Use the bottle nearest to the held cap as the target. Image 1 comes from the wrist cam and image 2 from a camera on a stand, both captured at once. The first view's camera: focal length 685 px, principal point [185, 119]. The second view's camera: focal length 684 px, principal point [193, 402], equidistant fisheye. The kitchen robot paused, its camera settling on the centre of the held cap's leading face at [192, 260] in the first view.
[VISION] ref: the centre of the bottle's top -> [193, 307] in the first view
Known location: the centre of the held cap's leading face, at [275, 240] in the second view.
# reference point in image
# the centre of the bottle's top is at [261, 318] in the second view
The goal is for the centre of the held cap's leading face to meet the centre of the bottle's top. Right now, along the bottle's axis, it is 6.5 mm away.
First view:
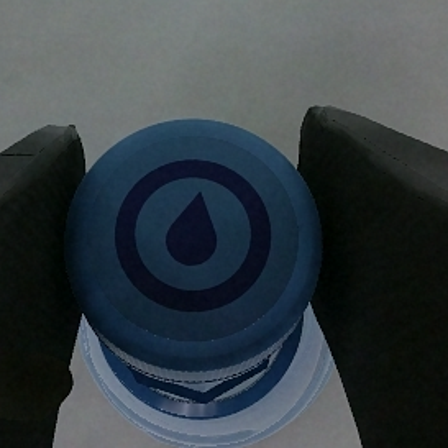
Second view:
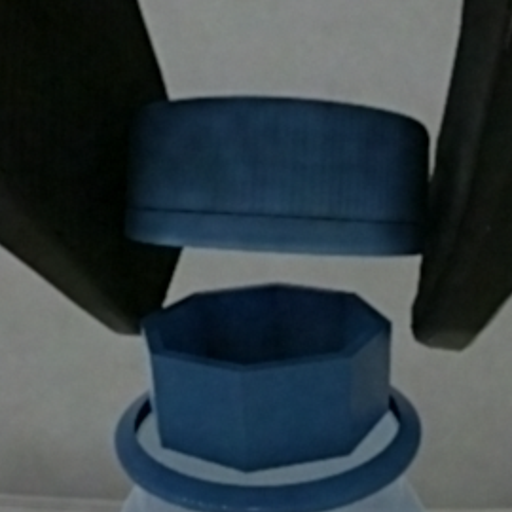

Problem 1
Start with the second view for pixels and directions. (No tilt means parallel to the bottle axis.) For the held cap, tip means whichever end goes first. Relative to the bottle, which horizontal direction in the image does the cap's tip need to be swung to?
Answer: Right
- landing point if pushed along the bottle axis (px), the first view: [195, 262]

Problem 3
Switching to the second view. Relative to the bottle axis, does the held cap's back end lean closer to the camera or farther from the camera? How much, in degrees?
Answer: farther, 9°

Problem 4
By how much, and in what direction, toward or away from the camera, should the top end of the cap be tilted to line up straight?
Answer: 9° toward the camera
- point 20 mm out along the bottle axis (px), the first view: [182, 308]

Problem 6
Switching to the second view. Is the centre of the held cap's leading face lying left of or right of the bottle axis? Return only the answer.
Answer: right

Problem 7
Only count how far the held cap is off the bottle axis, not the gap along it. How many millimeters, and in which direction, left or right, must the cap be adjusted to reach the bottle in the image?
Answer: 1.9 mm, left
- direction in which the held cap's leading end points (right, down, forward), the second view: [-0.03, 0.95, 0.31]

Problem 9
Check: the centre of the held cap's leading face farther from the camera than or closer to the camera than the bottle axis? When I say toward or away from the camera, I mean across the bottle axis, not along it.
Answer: farther

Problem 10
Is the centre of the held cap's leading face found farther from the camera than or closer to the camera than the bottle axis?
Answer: farther
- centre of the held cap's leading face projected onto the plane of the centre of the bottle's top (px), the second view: [278, 299]
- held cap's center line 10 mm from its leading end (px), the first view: [192, 239]
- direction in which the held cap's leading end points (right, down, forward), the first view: [0.01, 0.43, 0.90]
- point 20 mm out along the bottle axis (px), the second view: [247, 115]
